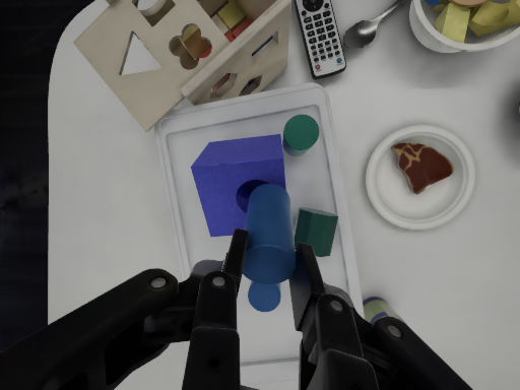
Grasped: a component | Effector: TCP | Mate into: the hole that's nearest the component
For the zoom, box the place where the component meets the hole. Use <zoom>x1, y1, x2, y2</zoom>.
<zoom>190, 180, 320, 310</zoom>
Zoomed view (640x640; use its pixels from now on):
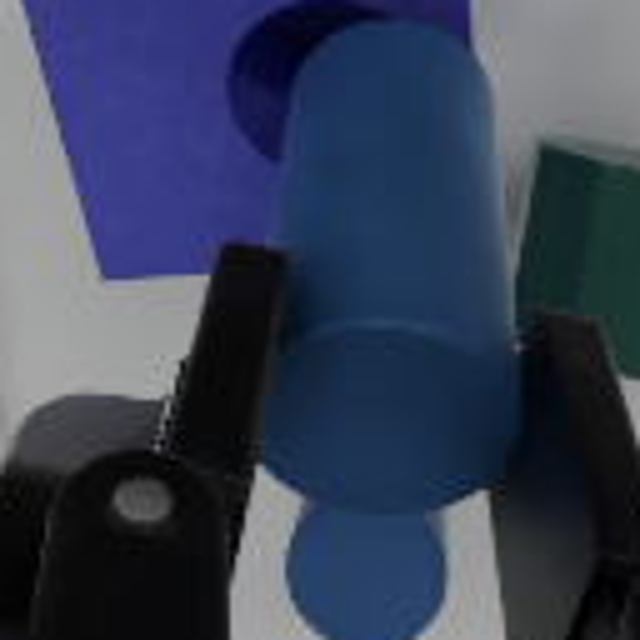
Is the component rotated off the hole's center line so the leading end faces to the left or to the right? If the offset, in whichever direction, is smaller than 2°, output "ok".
ok
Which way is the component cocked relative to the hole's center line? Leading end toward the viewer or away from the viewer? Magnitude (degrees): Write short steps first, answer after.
If it were straight, the component would be seen about 31° from end-on
It's seen about 34° from end-on
Its tail end leans 34 - 31 = 3° away from the viewer, so its leading end points toward the viewer
Answer: Toward, 3°
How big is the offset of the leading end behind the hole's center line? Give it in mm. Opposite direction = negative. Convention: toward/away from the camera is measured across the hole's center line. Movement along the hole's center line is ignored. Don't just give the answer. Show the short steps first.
Leading end at [392, 105], hole at [329, 92]
Gap along the axis ≈ 3.8 mm
Pushed straight in, it lands at [392, 92]
Its miss has a component of 4.1 px toward the viewer
Scale that way ≈ 5.83 px/mm
Offset = 4.1 / 5.83 = 0.7 mm
Answer: -0.7
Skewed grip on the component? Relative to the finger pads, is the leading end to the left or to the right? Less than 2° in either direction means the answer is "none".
none
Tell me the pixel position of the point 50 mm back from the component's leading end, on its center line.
[383, 358]
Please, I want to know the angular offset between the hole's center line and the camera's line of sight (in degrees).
30°
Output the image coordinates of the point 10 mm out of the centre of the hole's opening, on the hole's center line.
[325, 127]
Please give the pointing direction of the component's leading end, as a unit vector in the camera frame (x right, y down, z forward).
[0.05, -0.54, 0.84]
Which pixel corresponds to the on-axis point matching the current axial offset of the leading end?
[327, 105]
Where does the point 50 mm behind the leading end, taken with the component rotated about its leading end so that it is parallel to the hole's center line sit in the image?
[389, 338]
